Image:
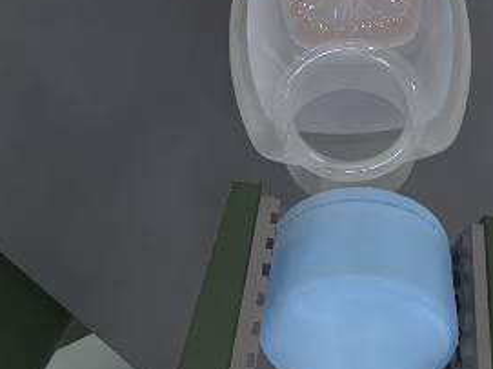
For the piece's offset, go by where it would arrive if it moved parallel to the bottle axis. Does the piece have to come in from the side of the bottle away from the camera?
Yes
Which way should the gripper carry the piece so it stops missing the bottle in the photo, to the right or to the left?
It should carry it to the left.
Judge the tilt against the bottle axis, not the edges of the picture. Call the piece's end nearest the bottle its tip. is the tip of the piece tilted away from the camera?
no
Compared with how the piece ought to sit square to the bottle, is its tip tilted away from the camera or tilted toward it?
Toward it
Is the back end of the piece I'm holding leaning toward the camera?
No.
